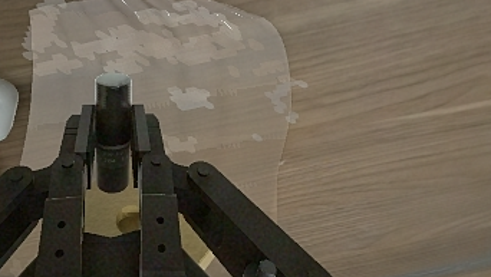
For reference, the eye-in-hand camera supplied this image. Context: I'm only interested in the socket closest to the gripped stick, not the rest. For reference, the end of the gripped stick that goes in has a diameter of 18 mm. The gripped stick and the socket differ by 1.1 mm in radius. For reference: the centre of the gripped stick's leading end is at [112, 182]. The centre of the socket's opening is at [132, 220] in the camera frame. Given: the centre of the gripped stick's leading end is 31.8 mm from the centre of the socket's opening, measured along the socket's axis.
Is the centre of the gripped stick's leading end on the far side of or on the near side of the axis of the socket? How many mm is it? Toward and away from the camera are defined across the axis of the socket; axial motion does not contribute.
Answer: near side, 0.6 mm
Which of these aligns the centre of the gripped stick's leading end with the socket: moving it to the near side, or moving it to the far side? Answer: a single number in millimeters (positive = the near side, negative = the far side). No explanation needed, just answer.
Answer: -0.6
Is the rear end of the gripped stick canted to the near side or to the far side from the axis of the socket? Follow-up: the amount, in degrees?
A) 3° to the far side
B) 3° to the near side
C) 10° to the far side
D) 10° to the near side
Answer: C
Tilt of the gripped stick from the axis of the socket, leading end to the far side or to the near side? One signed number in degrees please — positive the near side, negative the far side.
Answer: 10
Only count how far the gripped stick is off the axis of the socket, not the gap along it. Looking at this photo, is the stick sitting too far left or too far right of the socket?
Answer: It's sitting too far left.
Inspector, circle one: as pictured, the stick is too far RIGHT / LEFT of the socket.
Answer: Left
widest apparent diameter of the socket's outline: 34 px
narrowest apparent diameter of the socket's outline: 31 px
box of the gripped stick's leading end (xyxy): [96, 172, 129, 194]
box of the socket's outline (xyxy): [115, 205, 149, 236]
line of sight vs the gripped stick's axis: 50°
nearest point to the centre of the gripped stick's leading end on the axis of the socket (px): [135, 182]
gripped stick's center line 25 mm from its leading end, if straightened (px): [114, 148]
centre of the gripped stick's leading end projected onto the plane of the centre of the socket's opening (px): [111, 220]
